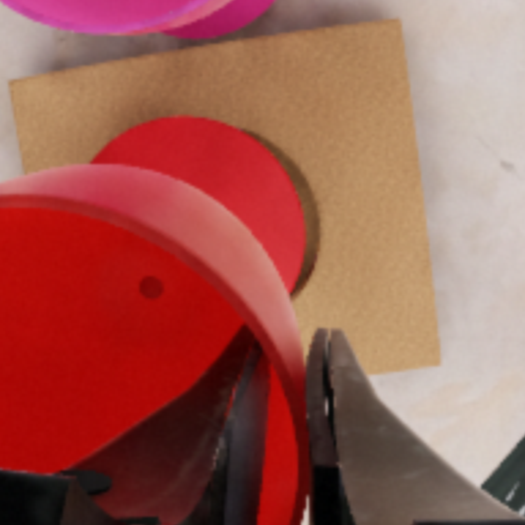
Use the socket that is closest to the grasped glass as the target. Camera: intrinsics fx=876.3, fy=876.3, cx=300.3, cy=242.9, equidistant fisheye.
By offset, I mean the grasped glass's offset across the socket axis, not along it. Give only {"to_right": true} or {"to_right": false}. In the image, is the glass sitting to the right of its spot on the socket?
{"to_right": false}
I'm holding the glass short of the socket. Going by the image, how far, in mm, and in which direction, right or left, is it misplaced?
4.8 mm, left
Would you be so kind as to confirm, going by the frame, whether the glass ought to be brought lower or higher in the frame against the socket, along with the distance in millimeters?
Lower, 7.3 mm
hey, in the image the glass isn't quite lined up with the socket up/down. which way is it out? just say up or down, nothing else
up
